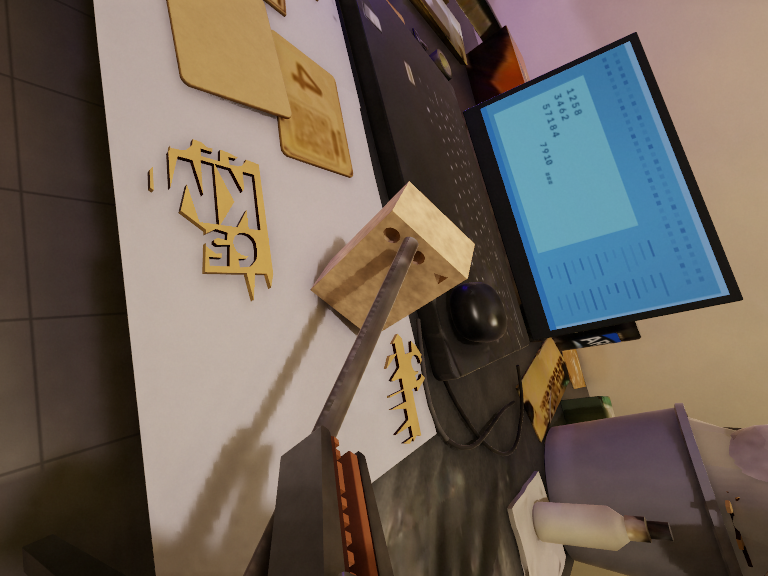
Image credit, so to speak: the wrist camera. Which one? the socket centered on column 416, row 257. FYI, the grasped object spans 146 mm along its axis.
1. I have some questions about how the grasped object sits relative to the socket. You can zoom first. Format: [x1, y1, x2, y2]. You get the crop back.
[350, 190, 460, 300]
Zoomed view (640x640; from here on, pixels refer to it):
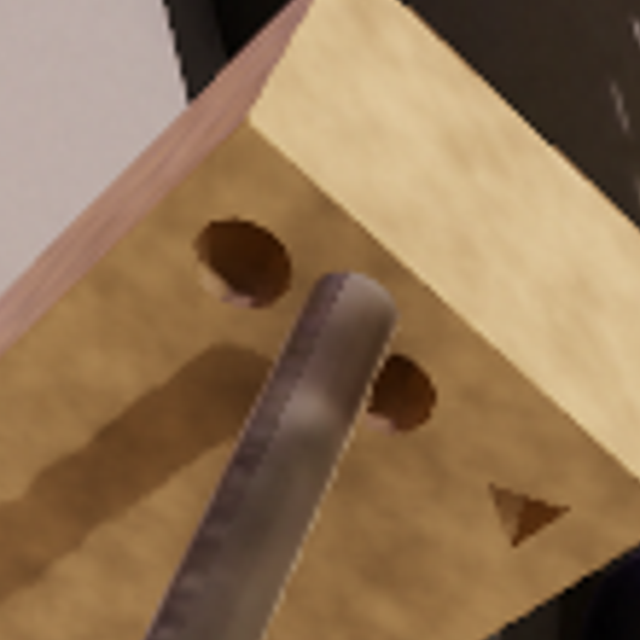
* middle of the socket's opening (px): (385, 392)
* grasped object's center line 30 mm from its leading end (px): (233, 573)
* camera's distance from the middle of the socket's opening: 17.9 cm
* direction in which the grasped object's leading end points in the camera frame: [0.34, -0.73, 0.60]
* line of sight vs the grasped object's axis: 45°
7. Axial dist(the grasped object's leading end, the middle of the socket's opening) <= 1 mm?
no
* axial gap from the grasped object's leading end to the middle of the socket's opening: 4.2 mm
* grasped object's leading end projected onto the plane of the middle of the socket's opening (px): (365, 280)
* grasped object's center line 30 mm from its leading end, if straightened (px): (251, 539)
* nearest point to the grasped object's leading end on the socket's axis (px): (374, 421)
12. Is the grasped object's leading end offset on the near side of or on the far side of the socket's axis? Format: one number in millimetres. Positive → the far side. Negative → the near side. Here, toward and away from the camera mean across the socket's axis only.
-10.2
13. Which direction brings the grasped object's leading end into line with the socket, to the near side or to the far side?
far side
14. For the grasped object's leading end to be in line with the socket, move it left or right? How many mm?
right, 5.2 mm
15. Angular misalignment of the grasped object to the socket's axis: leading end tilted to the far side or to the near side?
near side
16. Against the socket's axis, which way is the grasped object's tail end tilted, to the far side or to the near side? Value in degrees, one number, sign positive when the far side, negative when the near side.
8
